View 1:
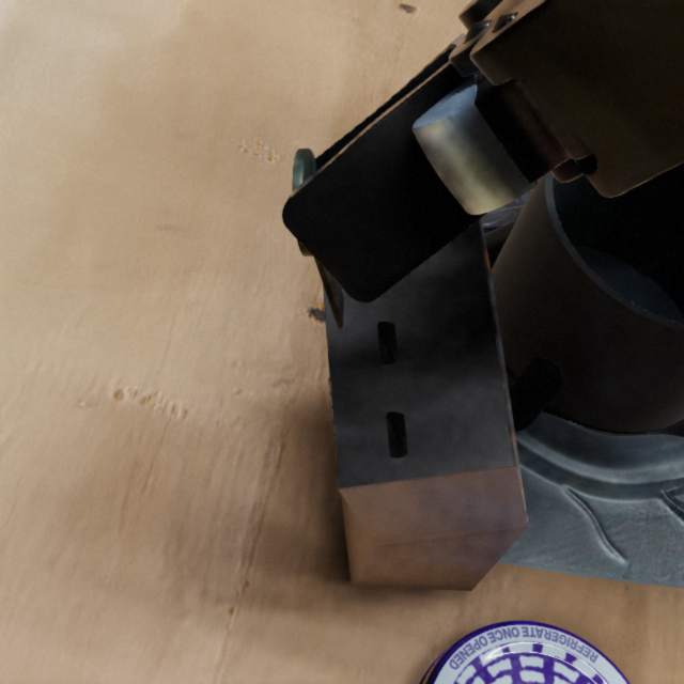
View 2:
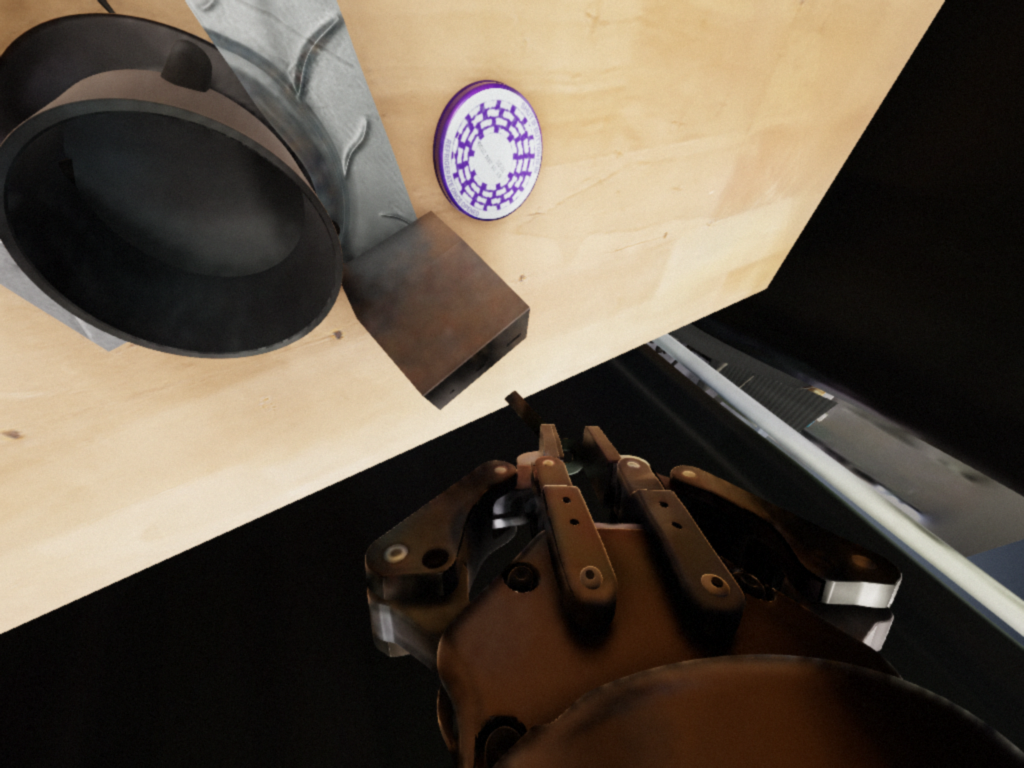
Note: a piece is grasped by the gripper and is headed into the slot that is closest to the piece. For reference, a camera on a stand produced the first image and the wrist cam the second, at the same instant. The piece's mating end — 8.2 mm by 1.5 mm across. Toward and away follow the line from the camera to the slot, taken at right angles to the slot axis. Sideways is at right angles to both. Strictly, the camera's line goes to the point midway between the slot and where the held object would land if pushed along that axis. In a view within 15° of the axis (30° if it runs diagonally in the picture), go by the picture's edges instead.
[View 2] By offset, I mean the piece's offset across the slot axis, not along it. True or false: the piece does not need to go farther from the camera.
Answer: True
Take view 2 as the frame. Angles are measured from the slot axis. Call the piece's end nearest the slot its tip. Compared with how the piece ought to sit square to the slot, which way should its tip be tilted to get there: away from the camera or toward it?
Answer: Toward it
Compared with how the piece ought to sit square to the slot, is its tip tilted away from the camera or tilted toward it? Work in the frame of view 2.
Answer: Away from the camera
